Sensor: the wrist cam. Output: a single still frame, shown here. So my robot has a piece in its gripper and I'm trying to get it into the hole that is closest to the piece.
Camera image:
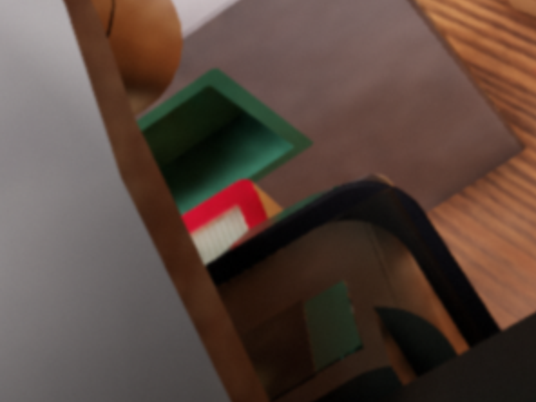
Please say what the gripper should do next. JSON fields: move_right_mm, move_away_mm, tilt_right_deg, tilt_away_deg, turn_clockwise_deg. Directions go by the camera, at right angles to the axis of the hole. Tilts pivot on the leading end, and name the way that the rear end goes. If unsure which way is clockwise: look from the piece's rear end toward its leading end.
{"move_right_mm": -0.2, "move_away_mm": 2.7, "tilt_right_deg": 1, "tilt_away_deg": 3, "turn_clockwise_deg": -4}
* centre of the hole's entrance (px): (181, 167)
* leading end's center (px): (213, 248)
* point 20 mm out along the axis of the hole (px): (218, 263)
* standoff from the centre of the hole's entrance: 18 mm
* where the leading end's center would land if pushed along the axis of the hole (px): (180, 160)
